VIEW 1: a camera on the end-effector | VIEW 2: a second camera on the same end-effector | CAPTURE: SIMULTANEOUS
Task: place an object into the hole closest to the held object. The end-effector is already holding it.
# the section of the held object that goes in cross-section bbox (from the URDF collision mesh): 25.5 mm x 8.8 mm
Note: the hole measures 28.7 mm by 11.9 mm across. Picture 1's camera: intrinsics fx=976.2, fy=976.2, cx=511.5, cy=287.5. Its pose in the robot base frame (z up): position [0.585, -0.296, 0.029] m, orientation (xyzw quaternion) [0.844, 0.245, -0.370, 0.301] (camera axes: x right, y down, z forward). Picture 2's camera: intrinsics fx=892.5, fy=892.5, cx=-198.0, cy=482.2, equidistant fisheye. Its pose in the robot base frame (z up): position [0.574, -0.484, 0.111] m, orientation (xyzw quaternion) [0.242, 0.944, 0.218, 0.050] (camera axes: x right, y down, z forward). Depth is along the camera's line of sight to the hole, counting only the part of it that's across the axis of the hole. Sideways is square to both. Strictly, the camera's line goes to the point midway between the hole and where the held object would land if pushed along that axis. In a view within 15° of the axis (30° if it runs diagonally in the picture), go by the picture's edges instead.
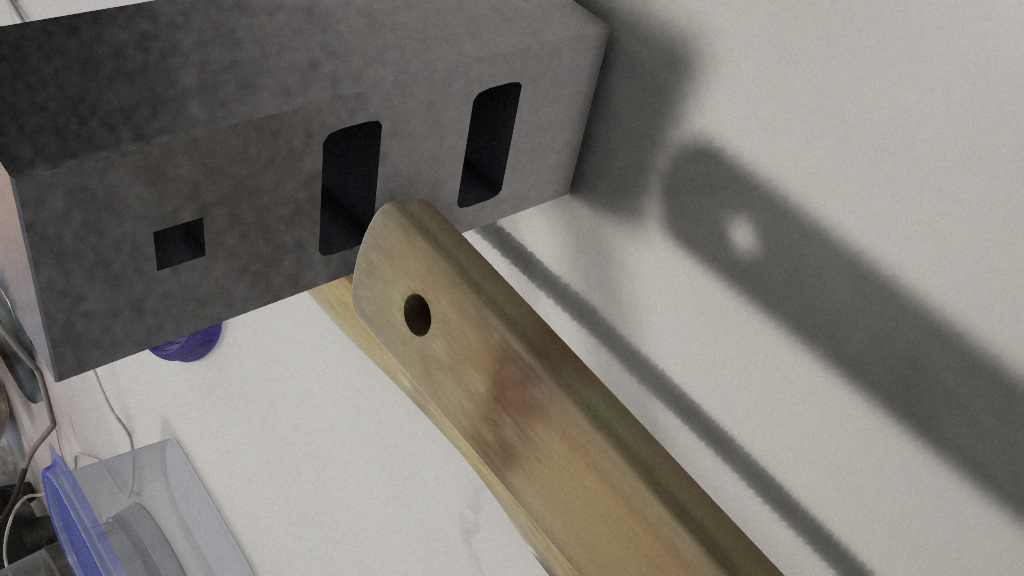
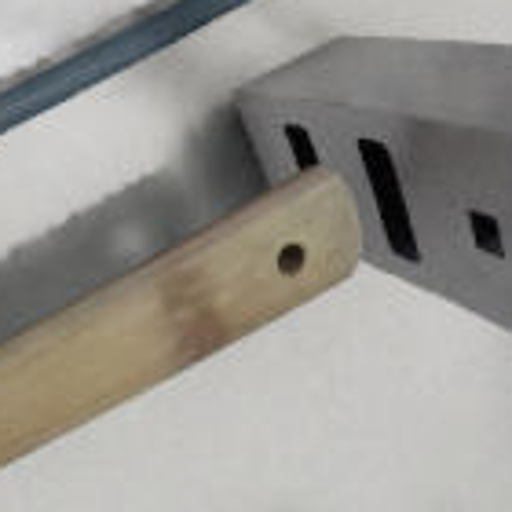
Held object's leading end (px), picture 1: x=375, y=244
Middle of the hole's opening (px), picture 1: x=349, y=191
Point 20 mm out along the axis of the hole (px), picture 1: x=411, y=255
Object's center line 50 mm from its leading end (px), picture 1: x=551, y=437
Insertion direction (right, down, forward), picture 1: [-0.61, -0.60, 0.51]
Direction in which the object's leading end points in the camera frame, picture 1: [-0.61, -0.61, 0.51]
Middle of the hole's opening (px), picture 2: x=389, y=200
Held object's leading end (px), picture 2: x=349, y=210
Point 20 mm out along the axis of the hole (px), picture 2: x=320, y=240
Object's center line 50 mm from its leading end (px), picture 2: x=155, y=318
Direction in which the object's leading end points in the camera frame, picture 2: [0.86, -0.47, -0.21]
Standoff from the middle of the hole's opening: 11.5 mm
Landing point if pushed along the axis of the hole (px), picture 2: x=389, y=187
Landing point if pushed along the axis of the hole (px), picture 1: x=341, y=207

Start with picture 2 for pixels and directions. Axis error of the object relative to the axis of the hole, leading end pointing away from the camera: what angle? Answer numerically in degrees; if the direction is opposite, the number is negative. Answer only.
1

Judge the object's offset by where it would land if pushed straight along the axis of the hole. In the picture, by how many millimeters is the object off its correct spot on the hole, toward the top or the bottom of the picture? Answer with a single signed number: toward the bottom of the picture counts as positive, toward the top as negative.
-2.4 mm

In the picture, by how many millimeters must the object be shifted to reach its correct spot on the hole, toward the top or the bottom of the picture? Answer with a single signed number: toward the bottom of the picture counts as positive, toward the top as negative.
+2.4 mm

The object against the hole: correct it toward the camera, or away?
away

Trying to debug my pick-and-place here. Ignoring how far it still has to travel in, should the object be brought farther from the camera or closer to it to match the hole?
Farther

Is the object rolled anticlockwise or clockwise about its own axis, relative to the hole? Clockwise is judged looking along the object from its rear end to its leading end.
Clockwise

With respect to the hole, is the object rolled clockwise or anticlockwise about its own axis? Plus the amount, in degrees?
Clockwise, 13°

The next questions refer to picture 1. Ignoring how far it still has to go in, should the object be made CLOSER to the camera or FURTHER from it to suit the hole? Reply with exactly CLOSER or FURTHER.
CLOSER

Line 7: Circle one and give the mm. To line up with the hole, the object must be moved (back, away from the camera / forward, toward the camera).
Forward, toward the camera, 1.9 mm

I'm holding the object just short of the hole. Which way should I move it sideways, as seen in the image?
Right.
